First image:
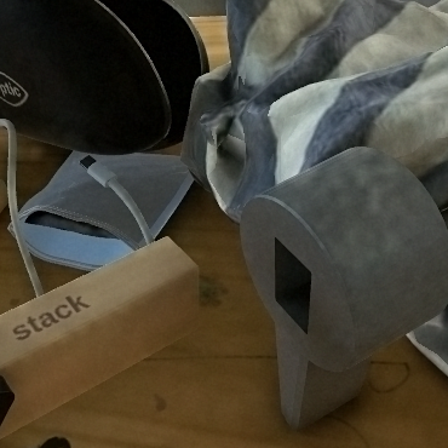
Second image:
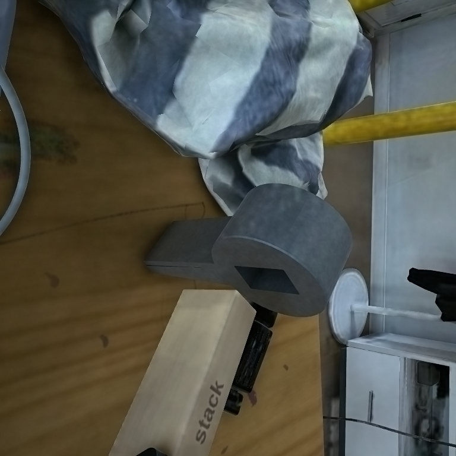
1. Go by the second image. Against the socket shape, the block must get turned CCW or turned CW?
CCW
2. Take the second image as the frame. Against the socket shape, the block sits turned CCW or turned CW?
CW
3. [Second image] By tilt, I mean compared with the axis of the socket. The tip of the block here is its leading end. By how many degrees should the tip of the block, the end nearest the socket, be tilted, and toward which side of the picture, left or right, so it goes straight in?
9° to the right
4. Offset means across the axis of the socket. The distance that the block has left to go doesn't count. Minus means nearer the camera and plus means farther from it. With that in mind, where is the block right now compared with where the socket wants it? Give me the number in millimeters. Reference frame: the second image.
-13 mm
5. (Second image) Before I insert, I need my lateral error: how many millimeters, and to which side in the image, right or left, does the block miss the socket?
11 mm, left
